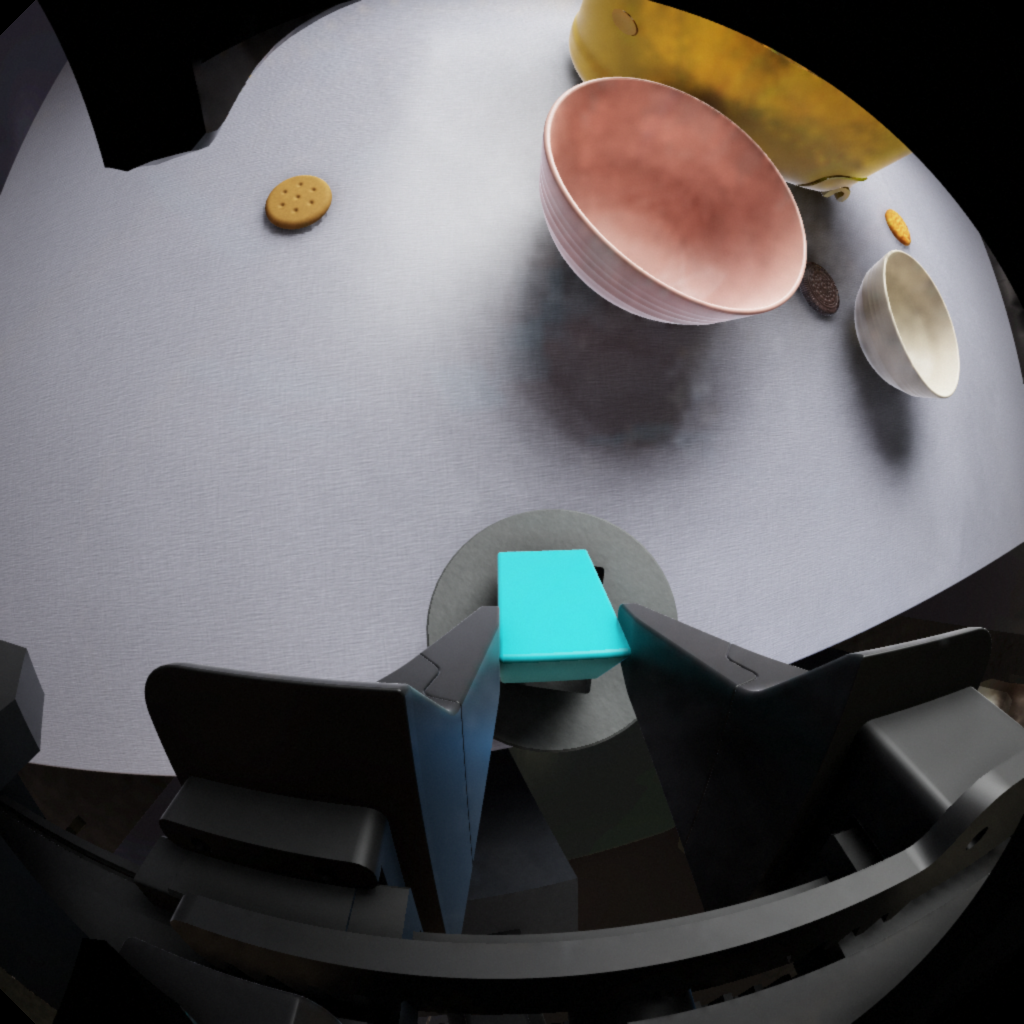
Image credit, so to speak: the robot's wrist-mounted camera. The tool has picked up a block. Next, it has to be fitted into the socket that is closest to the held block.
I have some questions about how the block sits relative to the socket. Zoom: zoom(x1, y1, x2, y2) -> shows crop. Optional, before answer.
zoom(370, 440, 650, 720)
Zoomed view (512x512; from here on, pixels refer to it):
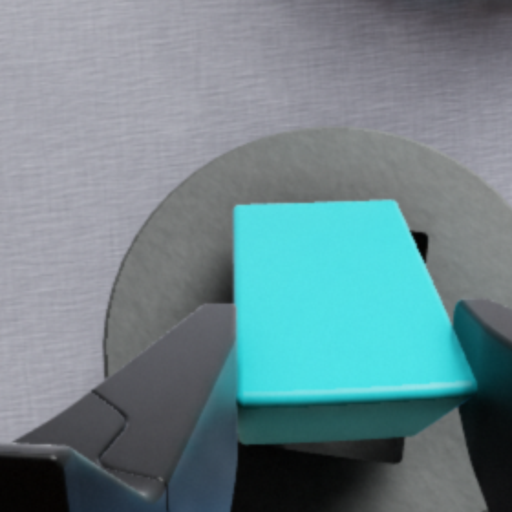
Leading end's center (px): (322, 319)
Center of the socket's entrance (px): (333, 334)
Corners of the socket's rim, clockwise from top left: (270, 213), (429, 233), (401, 464), (230, 440)
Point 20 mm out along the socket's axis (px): (334, 303)
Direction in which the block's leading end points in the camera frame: [-0.01, 0.46, 0.89]
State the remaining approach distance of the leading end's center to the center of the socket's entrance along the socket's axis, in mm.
Hard to tell from nearly end-on: about 2 to 18 mm. A look from the side would settle it.
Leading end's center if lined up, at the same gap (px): (333, 322)
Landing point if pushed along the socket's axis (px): (322, 331)
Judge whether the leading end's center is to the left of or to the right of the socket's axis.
Left
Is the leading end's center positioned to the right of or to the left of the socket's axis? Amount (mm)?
Left, 2 mm
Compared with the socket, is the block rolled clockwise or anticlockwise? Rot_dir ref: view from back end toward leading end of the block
Anticlockwise
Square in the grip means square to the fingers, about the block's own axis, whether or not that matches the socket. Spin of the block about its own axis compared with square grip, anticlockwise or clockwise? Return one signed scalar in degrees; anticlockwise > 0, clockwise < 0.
1
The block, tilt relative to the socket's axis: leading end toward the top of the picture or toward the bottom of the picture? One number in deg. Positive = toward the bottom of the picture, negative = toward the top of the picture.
1
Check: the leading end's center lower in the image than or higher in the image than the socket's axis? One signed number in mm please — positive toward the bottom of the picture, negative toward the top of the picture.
-1
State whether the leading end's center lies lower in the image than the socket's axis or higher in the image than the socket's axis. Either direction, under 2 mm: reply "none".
none
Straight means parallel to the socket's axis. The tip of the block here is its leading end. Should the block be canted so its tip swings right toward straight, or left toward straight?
Right
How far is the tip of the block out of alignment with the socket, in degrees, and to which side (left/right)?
5 degrees, left
